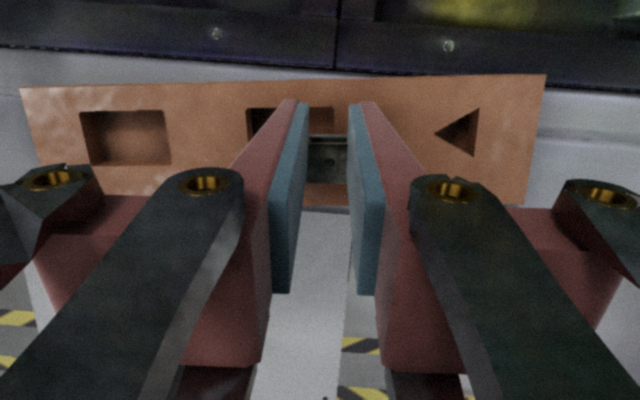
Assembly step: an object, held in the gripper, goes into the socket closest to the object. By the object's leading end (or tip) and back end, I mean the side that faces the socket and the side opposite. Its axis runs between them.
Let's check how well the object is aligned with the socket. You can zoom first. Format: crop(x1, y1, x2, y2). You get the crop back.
crop(160, 0, 420, 260)
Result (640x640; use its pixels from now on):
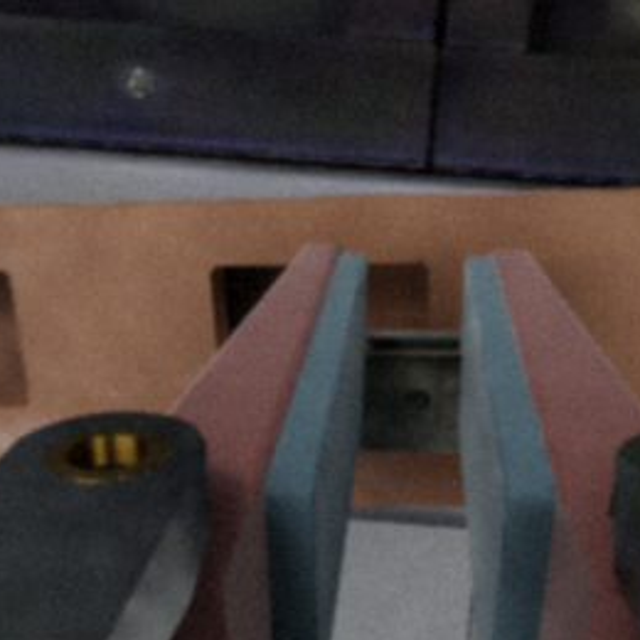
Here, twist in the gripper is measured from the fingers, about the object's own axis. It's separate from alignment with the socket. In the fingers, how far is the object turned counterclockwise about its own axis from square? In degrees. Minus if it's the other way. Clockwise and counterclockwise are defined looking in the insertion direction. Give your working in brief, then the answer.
Across its leading end, its midline runs from (310, 376) to (481, 378)
Square in the fingers, that would run from (310, 374) to (481, 380)
So it's rolled about 1° counterclockwise
Answer: +1
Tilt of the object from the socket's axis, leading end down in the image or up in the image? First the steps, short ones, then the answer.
Leading end at (395, 377)
10 mm back along its center line: (394, 397)
If it were straight, that would be at (393, 394)
The difference has a component of 3.5 px down in the image
At about 7.85 px/mm, that's 3.5 / 7.85 = 0.4 mm
Its back end leans asin(0.4 / 10) = 2° that way, so its leading end points up in the image
Answer: Up
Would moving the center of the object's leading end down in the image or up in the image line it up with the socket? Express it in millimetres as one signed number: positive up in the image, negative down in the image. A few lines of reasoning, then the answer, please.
Leading end at (395, 377), socket at (321, 335)
Gap along the axis ≈ 2.4 mm
Pushed straight in, it lands at (396, 373)
Its miss has a component of 37.8 px down in the image
Scale that way ≈ 7.26 px/mm
Offset = 37.8 / 7.26 = 5.2 mm
Answer: +5.2
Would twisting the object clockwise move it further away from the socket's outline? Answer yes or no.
Yes
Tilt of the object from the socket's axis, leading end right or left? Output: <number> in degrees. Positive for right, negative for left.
-1
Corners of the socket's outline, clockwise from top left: (209, 266), (428, 261), (429, 401), (221, 404)
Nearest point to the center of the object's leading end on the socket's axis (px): (319, 338)
